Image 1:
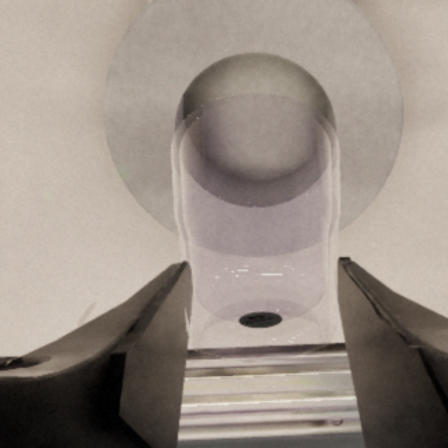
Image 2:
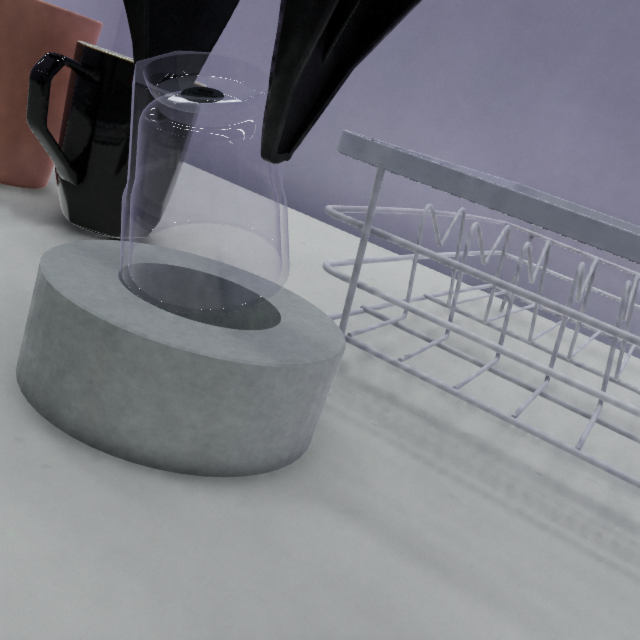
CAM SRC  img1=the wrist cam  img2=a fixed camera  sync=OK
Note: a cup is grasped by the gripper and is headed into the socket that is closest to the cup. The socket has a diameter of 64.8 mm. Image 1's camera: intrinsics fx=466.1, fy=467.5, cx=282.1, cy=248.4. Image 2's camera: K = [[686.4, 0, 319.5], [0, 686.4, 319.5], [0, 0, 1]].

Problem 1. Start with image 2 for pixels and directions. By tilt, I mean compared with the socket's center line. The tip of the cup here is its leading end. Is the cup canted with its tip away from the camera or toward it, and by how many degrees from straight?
Tip away from the camera, 21°
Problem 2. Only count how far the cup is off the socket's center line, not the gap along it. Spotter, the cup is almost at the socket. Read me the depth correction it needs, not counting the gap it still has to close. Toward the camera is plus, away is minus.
-2.3 mm
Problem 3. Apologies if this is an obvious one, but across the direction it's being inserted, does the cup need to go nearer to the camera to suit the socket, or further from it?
further
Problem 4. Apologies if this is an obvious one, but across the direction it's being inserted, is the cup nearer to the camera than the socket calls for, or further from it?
nearer
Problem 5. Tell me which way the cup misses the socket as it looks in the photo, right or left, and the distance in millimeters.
Left, 1.9 millimeters
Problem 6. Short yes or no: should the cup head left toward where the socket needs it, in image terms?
No
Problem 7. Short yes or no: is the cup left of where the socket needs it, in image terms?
Yes
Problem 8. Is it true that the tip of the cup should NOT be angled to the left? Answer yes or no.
no
